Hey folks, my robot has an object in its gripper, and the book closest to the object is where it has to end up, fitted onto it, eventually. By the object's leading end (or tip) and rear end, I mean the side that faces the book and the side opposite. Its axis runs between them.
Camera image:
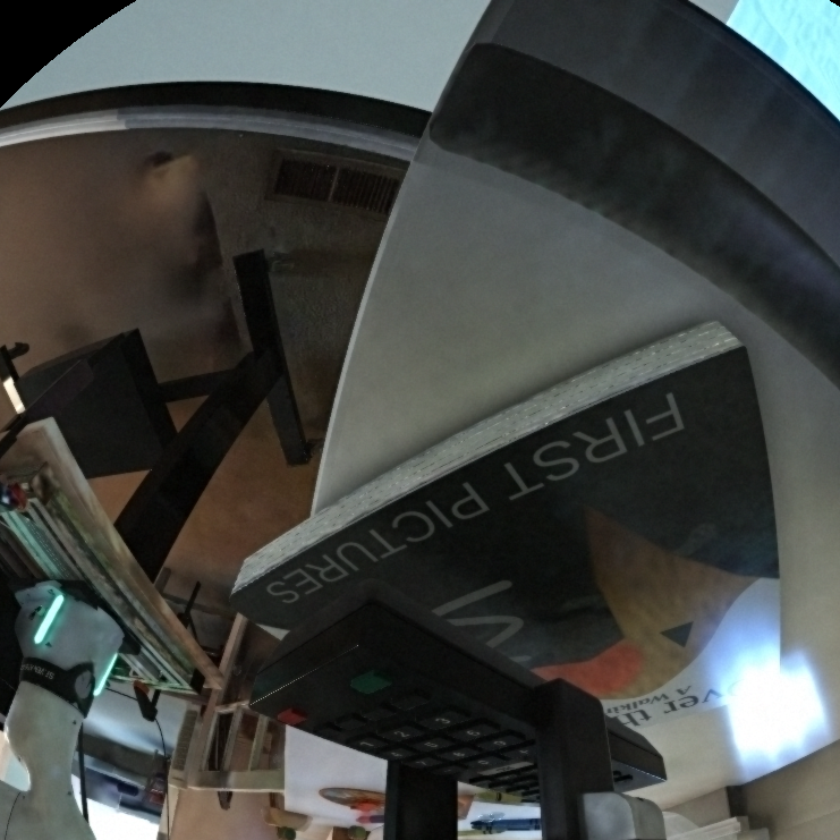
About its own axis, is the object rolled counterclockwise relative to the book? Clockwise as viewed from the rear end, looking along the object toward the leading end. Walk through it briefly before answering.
Across its leading end, its midline runs from (459,717) to (558,683)
Matched to the book, that would run from (453,714) to (563,686)
So it's rolled about 9° counterclockwise
=> yes
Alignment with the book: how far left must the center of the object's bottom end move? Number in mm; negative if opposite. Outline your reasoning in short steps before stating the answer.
Leading end at (505,702), book at (563,662)
Gap along the axis ≈ 26.0 mm
Pushed straight on, it lands at (503,626)
Its miss has a component of 57.1 px left
Scale that way ≈ 2.98 px/mm
Offset = 57.1 / 2.98 = 19.2 mm
=> -19.2
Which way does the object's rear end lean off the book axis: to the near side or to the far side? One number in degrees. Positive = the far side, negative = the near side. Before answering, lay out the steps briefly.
If it were straight, the object would be seen about 66° from end-on
It's seen about 66° from end-on
Its rear end leans 66 - 66 = 0°
=> 0
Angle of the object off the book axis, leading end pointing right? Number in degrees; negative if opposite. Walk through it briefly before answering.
Leading end at (505,702)
20 mm back along its center line: (507,769)
If it were straight, that would be at (506,769)
The difference has a component of 1.0 px right
At about 3.76 px/mm, that's 1.0 / 3.76 = 0.3 mm
Its rear end leans asin(0.3 / 20) = 1° that way, so its leading end points left
=> -1
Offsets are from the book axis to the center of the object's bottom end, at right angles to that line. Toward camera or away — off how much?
26.4 mm toward the camera.
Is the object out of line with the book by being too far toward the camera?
Yes
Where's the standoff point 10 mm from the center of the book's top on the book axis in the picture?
(566,687)
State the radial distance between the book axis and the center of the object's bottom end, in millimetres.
32.6
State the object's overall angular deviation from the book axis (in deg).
1
